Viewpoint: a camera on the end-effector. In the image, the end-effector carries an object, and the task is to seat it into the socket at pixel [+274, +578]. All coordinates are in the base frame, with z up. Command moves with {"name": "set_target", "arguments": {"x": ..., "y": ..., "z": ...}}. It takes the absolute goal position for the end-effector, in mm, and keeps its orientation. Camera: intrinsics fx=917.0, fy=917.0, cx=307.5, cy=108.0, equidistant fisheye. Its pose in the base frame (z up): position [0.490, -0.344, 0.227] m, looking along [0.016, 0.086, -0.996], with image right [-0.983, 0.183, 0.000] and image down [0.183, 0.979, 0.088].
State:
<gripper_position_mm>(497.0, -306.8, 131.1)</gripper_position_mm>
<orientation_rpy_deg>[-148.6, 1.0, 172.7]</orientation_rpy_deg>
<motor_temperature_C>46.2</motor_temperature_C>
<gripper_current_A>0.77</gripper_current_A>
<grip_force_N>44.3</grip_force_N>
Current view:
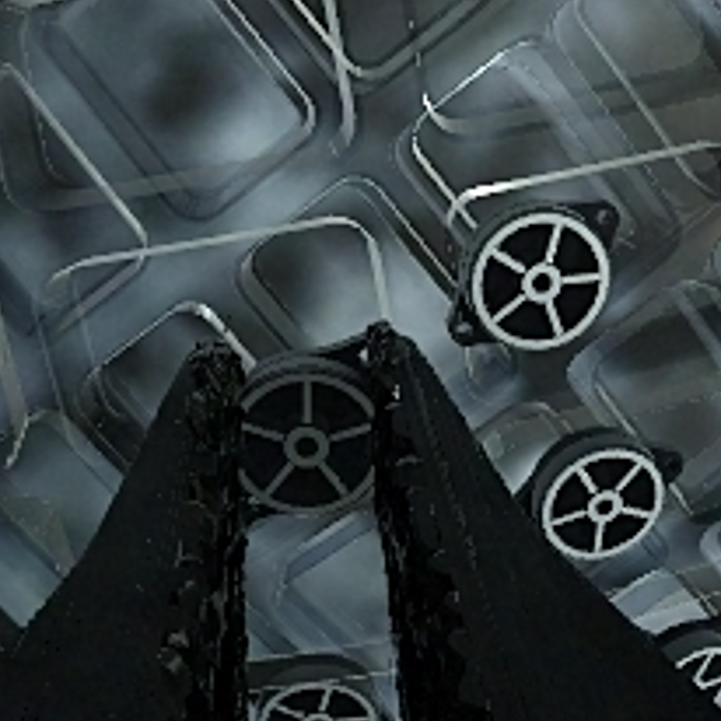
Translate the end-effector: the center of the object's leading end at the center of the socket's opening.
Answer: {"name": "set_target", "arguments": {"x": 505.7, "y": -283.0, "z": 126.7}}
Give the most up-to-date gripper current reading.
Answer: 0.77 A
